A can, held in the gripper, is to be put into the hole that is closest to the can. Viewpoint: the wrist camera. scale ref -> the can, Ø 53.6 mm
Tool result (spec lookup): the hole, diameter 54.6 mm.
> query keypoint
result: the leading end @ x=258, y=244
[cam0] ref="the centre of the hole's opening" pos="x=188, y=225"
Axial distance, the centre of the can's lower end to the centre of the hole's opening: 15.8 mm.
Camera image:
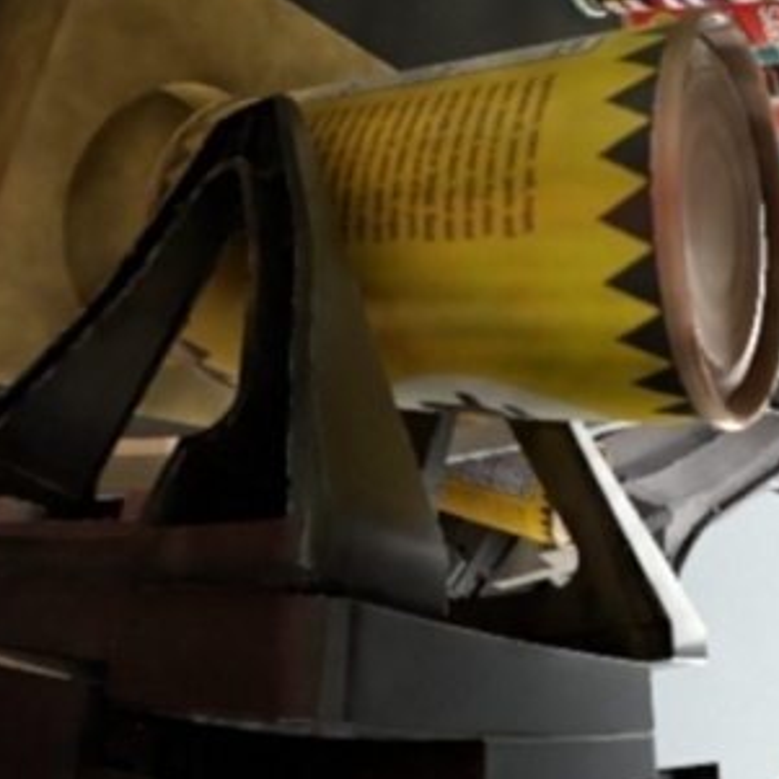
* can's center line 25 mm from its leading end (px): x=364, y=242
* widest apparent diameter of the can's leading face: 292 px
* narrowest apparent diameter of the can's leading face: 217 px
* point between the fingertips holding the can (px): x=379, y=214
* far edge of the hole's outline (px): x=290, y=245
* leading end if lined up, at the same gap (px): x=240, y=236
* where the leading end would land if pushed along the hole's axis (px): x=205, y=233
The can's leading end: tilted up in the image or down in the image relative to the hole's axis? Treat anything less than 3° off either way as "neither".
down
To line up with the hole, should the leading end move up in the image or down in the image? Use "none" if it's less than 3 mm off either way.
none
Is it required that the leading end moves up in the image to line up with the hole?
yes
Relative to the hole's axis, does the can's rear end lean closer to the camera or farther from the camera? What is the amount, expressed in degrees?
1° farther
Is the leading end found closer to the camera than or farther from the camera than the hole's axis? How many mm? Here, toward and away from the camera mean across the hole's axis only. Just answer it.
4.6 mm farther
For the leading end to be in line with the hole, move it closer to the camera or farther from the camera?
closer
